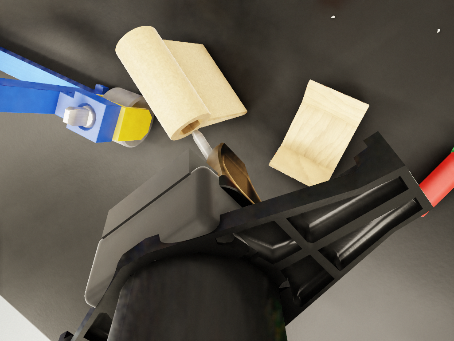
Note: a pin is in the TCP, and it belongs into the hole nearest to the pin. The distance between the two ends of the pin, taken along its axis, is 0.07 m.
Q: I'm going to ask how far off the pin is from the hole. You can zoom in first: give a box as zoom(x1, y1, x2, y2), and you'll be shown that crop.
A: zoom(150, 90, 250, 190)
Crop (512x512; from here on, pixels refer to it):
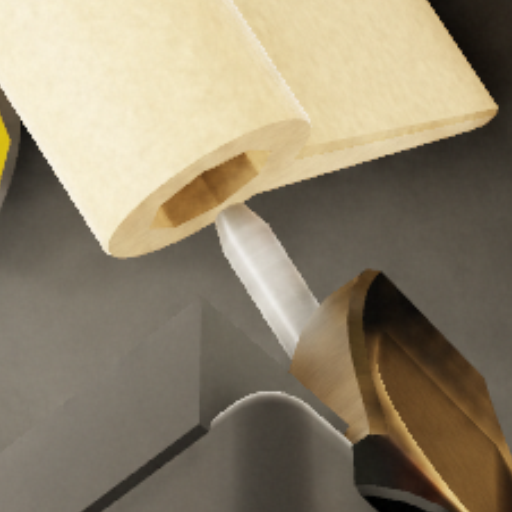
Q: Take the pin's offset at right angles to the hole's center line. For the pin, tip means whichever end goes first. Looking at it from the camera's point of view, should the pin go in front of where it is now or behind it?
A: front
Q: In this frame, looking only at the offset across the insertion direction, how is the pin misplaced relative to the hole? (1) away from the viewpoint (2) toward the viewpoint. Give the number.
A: 1
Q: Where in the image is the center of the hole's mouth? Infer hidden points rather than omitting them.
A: (210, 189)
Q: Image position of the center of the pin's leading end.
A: (227, 210)
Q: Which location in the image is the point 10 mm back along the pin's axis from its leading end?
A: (273, 282)
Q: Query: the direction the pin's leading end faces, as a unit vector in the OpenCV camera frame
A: [-0.54, -0.84, 0.11]
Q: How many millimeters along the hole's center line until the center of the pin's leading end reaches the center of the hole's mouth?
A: 2.3 mm
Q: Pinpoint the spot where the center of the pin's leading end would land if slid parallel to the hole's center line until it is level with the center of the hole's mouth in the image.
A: (216, 193)
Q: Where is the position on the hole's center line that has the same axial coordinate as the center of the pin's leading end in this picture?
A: (221, 206)
